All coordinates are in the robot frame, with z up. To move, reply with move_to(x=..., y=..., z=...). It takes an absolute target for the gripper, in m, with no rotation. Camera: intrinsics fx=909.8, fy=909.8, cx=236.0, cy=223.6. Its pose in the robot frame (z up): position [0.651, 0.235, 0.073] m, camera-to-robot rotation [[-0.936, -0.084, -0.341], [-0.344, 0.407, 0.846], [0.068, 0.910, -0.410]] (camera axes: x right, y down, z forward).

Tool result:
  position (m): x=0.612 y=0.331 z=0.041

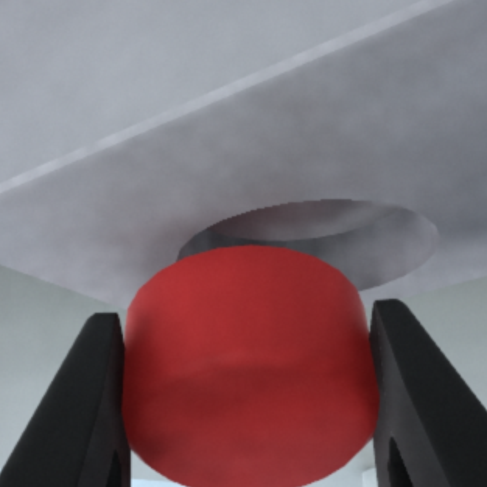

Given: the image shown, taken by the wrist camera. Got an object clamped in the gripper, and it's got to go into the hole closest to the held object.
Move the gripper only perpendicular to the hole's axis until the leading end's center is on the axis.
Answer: move_to(x=0.605, y=0.326, z=0.041)
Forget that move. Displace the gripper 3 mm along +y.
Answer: move_to(x=0.612, y=0.334, z=0.041)
